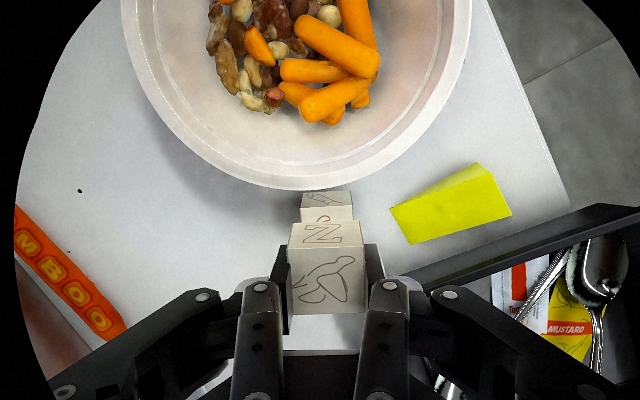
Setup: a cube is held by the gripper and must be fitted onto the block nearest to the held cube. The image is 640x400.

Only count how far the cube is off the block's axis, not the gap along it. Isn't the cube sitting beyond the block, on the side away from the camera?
No
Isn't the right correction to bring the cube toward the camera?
No
